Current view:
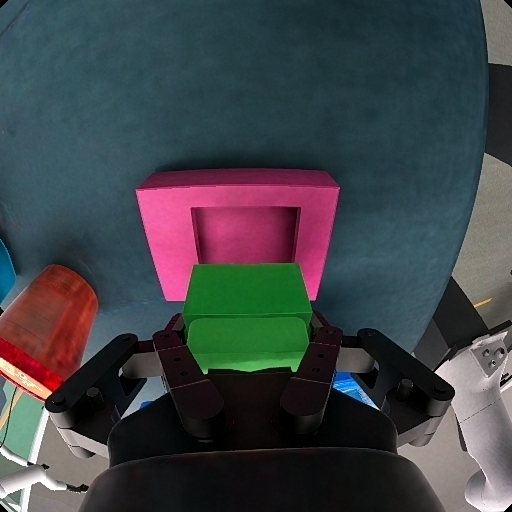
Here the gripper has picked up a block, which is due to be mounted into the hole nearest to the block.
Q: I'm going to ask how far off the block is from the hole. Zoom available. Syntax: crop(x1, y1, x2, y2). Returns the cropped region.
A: crop(100, 110, 380, 390)
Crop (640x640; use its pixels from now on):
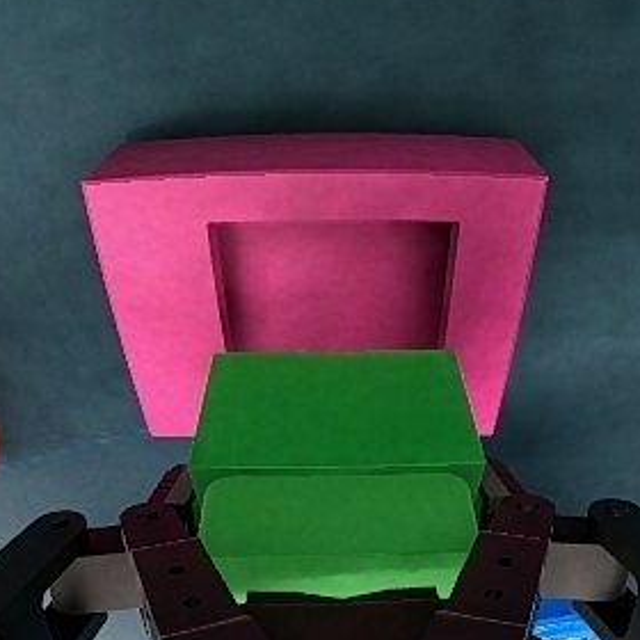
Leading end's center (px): (335, 434)
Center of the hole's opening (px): (334, 323)
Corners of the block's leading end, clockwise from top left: (212, 352), (456, 349), (430, 494), (241, 497)
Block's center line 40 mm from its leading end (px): (338, 555)
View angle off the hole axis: 36 degrees
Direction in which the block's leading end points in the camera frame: [-0.04, -0.61, 0.79]
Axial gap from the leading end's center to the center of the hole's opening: 24.0 mm
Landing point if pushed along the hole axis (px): (335, 379)
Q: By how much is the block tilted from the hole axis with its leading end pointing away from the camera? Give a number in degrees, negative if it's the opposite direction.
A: 0
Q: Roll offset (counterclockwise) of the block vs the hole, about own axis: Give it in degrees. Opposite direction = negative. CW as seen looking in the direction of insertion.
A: 0
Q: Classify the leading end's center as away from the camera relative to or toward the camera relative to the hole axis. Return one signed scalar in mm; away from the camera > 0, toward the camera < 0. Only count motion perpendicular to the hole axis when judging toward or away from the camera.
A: 21.7
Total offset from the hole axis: 21.8 mm
